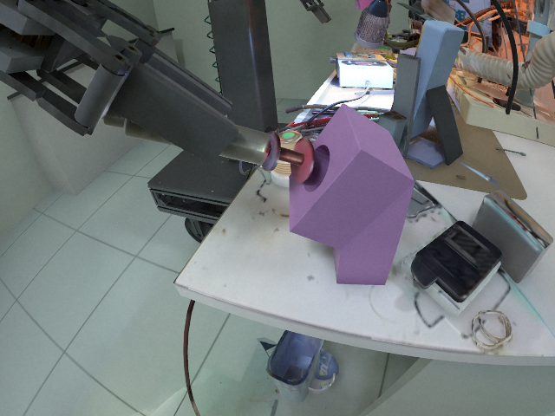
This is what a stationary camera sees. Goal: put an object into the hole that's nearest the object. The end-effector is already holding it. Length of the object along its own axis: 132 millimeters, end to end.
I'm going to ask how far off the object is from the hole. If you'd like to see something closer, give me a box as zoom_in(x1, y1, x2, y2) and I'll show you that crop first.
zoom_in(230, 90, 390, 250)
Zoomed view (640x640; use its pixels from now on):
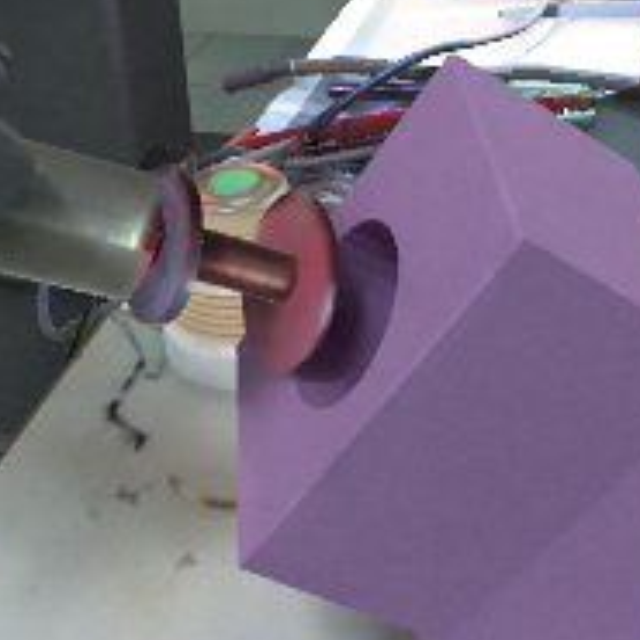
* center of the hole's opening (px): (343, 311)
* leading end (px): (297, 281)
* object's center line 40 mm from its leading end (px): (63, 218)
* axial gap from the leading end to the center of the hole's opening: 2.9 mm
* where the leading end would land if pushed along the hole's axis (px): (313, 288)
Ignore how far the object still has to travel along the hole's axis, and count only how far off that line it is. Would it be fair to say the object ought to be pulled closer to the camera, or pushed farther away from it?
pulled
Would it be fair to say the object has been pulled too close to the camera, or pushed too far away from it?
pushed
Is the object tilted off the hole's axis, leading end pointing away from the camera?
yes
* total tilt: 11.9°
